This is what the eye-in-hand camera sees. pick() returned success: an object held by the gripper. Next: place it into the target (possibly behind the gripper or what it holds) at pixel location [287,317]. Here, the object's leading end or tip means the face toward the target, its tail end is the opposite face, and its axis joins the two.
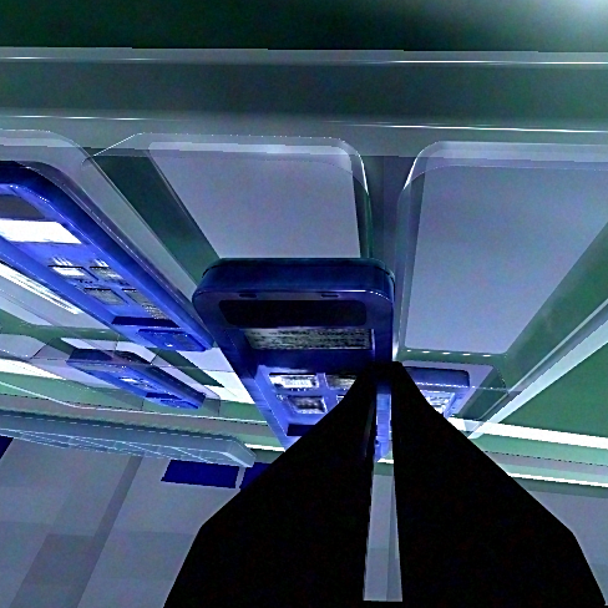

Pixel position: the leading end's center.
(332, 375)
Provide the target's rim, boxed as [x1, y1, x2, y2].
[50, 154, 379, 380]
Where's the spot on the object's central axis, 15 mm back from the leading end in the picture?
(328, 409)
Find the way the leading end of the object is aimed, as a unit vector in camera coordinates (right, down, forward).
[0.01, -0.72, 0.70]
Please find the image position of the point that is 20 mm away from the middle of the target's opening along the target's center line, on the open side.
(276, 357)
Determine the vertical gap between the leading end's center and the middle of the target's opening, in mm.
24.4 mm
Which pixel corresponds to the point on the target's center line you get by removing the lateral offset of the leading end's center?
(273, 367)
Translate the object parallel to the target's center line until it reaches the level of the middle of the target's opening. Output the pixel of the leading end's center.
(340, 324)
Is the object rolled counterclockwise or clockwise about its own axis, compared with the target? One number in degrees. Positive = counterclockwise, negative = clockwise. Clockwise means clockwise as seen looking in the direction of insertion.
0
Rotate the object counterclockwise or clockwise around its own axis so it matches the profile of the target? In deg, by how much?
0°
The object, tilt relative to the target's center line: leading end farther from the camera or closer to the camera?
farther
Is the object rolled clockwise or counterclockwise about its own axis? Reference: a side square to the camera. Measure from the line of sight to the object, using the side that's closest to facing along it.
counterclockwise
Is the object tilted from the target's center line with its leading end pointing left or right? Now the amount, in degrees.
left, 1°
